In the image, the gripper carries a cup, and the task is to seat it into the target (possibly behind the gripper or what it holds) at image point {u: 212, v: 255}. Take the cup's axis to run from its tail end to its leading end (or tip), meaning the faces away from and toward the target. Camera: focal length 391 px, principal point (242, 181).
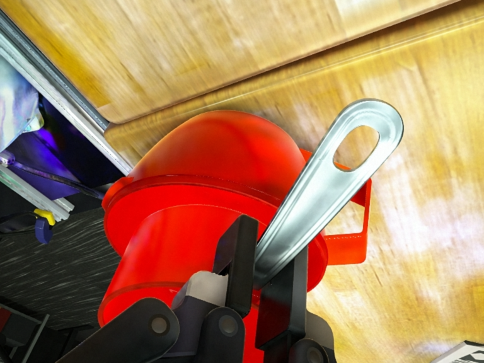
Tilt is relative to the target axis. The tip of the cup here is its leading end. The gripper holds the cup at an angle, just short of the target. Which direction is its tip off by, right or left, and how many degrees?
Left, 2 degrees

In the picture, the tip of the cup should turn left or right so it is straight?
right

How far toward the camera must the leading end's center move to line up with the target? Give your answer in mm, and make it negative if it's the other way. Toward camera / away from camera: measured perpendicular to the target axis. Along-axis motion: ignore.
-28

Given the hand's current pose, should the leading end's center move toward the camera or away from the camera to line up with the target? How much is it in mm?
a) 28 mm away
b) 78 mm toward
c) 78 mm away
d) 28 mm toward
a

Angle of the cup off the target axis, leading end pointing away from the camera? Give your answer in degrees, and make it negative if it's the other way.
7

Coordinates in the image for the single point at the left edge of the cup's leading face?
(132, 240)

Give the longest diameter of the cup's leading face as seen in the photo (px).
162

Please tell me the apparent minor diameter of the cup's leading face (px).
95

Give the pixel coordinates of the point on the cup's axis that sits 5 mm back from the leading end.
(210, 266)

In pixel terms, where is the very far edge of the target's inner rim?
(201, 297)

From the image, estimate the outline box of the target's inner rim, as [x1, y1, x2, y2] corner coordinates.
[107, 186, 322, 303]

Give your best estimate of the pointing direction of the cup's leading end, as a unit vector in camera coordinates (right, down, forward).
[0.12, -0.67, 0.73]

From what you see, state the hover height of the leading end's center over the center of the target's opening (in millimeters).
17

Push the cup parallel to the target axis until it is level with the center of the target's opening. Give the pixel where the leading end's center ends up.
(218, 232)
